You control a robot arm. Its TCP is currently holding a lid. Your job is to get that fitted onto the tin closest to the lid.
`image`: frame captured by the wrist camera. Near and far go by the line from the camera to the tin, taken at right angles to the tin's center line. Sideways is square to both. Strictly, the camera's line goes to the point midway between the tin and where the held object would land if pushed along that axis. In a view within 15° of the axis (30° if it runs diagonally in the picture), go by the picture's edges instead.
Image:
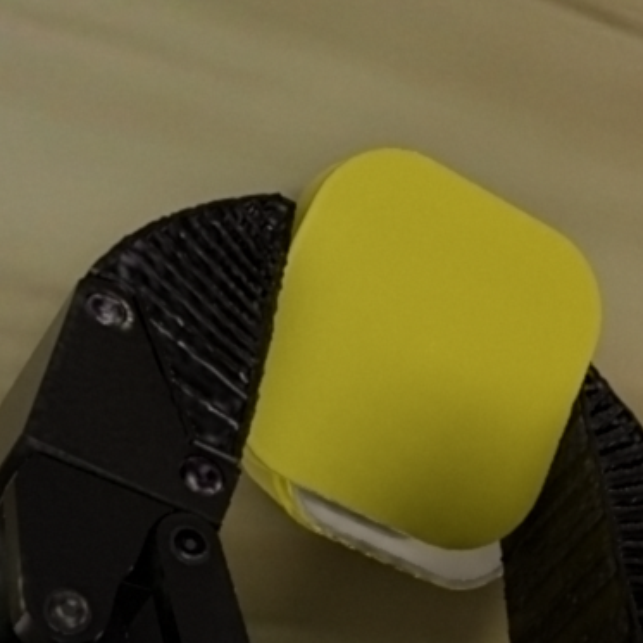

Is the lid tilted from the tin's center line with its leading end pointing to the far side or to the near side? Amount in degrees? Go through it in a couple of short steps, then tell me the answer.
Leading end at (406, 345)
10 mm back along its center line: (428, 345)
If it were straight, that would be at (431, 354)
The difference has a component of 5.3 px to the near side
At about 5.61 px/mm, that's 5.3 / 5.61 = 0.9 mm
Its rear end leans asin(0.9 / 10) = 5° that way, so its leading end points to the far side
Final answer: 5 degrees to the far side
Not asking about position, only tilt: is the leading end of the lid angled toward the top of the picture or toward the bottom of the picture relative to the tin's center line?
Down
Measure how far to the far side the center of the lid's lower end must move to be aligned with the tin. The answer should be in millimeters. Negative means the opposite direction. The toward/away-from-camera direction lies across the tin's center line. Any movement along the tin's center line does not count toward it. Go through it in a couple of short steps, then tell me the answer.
Leading end at (406, 345), tin at (447, 424)
Gap along the axis ≈ 15.8 mm
Pushed straight on, it lands at (371, 332)
Its miss has a component of 105.7 px to the near side
Scale that way ≈ 4.91 px/mm
Offset = 105.7 / 4.91 = 21.5 mm
Final answer: 21.5
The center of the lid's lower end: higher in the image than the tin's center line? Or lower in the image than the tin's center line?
Higher
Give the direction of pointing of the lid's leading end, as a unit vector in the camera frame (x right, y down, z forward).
[-0.39, 0.17, 0.90]
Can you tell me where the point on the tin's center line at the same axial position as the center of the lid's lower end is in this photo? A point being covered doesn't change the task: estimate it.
(487, 443)
